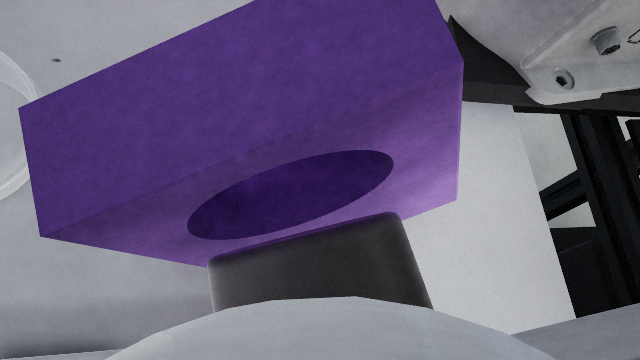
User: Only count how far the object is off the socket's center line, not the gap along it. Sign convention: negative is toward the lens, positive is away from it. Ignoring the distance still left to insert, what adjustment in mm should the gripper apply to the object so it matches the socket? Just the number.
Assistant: 10.9
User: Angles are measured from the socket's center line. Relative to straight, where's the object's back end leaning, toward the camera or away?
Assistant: It's leaning away from the camera.
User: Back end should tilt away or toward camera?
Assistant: toward
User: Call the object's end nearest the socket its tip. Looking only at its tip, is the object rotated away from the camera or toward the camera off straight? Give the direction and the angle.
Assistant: Toward the camera, 14°
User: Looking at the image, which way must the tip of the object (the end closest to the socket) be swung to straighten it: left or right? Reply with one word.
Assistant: left
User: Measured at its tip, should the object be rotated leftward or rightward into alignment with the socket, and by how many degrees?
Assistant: Leftward, 4°
